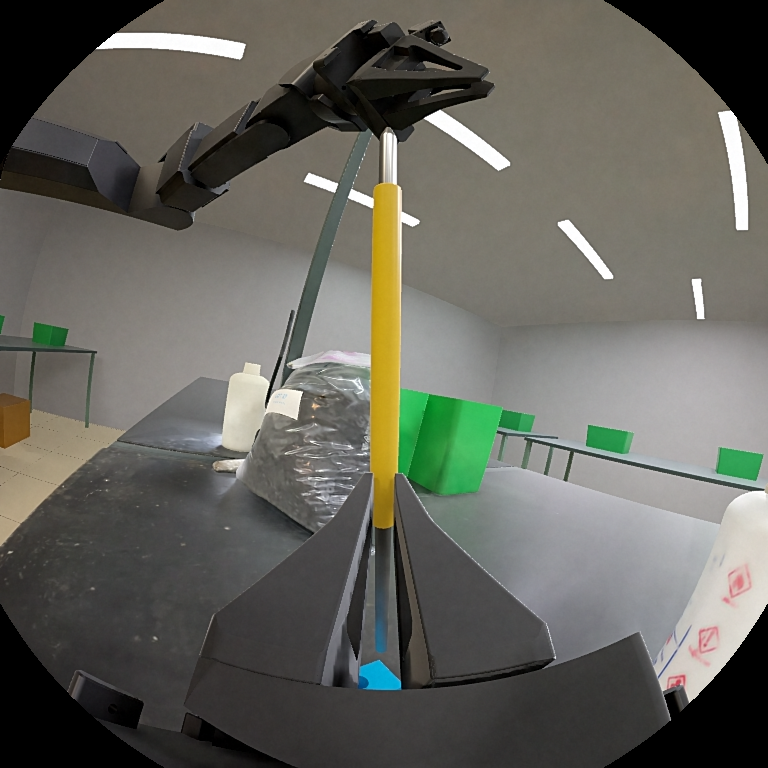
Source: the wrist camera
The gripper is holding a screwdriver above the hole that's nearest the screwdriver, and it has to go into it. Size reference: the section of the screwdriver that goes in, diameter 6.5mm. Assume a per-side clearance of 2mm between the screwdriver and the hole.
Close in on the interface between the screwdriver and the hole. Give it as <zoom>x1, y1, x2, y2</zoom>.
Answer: <zoom>330, 610, 430, 710</zoom>
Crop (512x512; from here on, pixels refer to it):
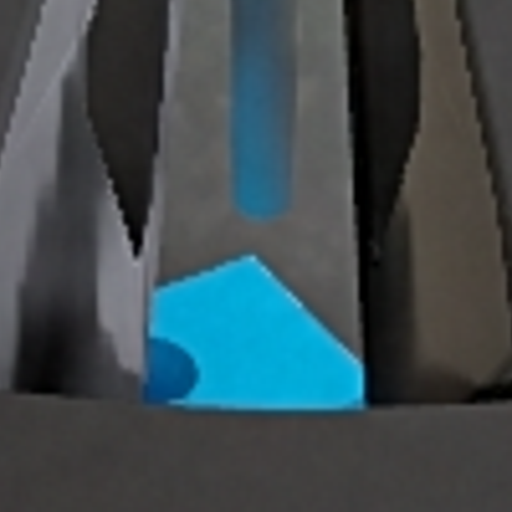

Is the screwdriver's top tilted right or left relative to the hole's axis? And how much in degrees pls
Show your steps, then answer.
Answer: Leading end at (263, 199)
30 mm back along its center line: (265, 49)
If it were straight, that would be at (315, 22)
The difference has a component of 41.9 px left
At about 10.11 px/mm, that's 41.9 / 10.11 = 4.1 mm
Its top leans asin(4.1 / 30) = 8° that way, so its leading end points right
Answer: left, 8°

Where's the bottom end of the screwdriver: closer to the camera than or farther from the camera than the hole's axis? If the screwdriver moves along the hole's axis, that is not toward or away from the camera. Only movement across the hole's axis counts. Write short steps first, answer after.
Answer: Leading end at (263, 199), hole at (151, 369)
Gap along the axis ≈ 23.5 mm
Pushed straight in, it lands at (227, 311)
Its miss has a component of 74.2 px farther from the camera
Scale that way ≈ 6.12 px/mm
Offset = 74.2 / 6.12 = 12.1 mm
Answer: farther

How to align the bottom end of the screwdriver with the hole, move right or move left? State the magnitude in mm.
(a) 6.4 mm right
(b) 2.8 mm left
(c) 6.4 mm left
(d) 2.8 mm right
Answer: c

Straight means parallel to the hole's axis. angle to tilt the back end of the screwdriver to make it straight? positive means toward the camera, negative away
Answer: -10°

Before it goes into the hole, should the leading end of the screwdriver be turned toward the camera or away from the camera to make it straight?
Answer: toward

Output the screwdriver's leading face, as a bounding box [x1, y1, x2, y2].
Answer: [233, 177, 292, 221]

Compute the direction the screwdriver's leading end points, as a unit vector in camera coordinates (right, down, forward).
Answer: [-0.01, 0.99, 0.13]

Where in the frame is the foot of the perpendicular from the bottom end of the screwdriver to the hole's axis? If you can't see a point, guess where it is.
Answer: (182, 259)
